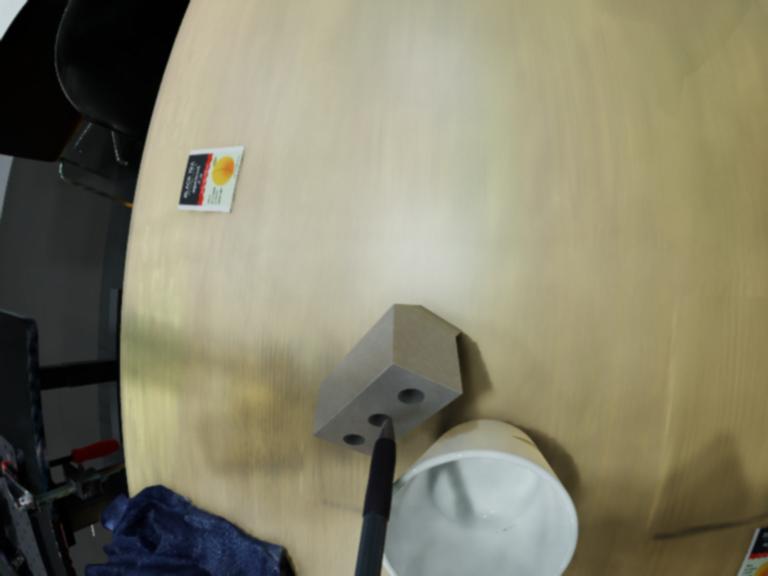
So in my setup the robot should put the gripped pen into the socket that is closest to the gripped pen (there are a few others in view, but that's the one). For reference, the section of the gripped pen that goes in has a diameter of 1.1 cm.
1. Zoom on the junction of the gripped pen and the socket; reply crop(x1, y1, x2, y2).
crop(300, 380, 430, 510)
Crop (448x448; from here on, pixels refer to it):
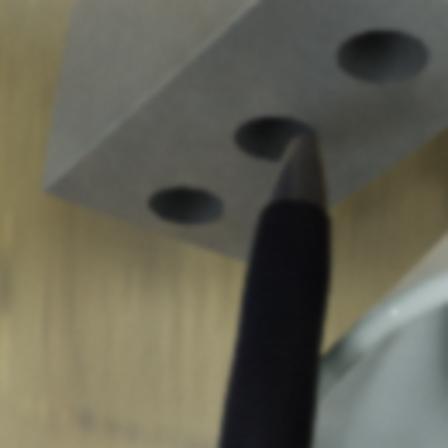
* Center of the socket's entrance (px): (276, 139)
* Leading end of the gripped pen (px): (305, 143)
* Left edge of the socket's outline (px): (234, 137)
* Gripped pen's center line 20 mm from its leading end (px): (290, 256)
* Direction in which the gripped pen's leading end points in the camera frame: [0.11, -0.51, 0.86]
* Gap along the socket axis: 1 mm
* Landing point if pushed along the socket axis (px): (305, 135)
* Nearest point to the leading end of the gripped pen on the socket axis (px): (276, 146)
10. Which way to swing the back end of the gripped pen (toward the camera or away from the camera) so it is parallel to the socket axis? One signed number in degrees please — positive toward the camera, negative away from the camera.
-8
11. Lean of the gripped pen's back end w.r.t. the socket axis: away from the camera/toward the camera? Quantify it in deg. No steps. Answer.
8° toward
